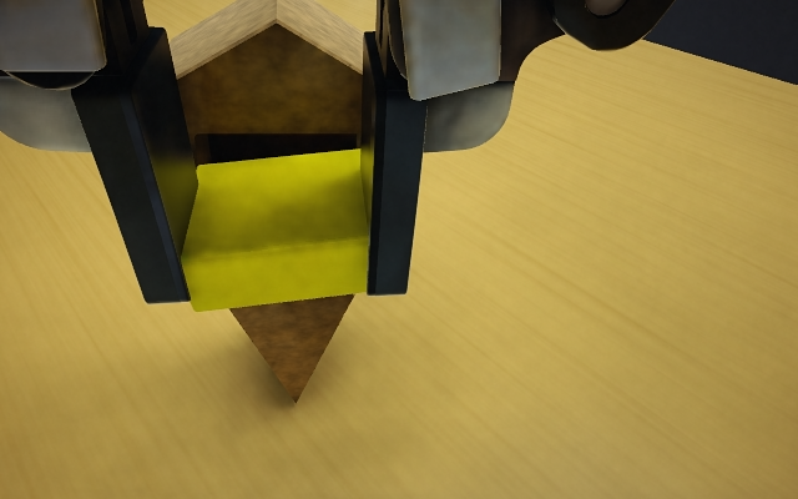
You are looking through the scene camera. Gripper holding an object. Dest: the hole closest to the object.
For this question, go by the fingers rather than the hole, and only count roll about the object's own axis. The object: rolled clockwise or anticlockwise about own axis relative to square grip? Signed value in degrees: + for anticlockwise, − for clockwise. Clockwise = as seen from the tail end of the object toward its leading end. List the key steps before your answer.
Across its leading end, its midline runs from [205, 190] to [367, 173]
Square in the fingers, that would run from [203, 183] to [367, 180]
So it's rolled about 6° anticlockwise
=> 6

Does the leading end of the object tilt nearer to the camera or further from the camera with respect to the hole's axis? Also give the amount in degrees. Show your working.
Leading end at [287, 181]
20 mm back along its center line: [284, 248]
If it were straight, that would be at [287, 241]
The difference has a component of 7.3 px further from the camera
At about 4.74 px/mm, that's 7.3 / 4.74 = 1.5 mm
Its tail end leans asin(1.5 / 20) = 4° that way, so its leading end points nearer to the camera
=> 4 deg nearer

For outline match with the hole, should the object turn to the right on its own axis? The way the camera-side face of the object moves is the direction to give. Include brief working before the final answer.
Across its leading end, its midline runs from [205, 190] to [367, 173]
Matched to the hole, that would run from [202, 181] to [367, 182]
So it's rolled about 7° to the left
=> Yes

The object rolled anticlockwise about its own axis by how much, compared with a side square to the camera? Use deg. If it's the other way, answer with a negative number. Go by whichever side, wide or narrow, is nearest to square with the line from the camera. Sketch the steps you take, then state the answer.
Across its leading end, its midline runs from [205, 190] to [367, 173]
Square to the camera, that would run from [202, 176] to [367, 187]
So it's rolled about 12° anticlockwise
=> 12

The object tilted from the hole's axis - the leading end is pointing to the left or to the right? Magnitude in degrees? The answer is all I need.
2 deg right
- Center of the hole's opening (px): [283, 165]
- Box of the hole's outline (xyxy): [193, 133, 366, 195]
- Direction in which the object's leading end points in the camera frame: [-0.13, -0.66, 0.74]
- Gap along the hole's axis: 5.4 mm
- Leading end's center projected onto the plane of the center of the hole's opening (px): [286, 168]
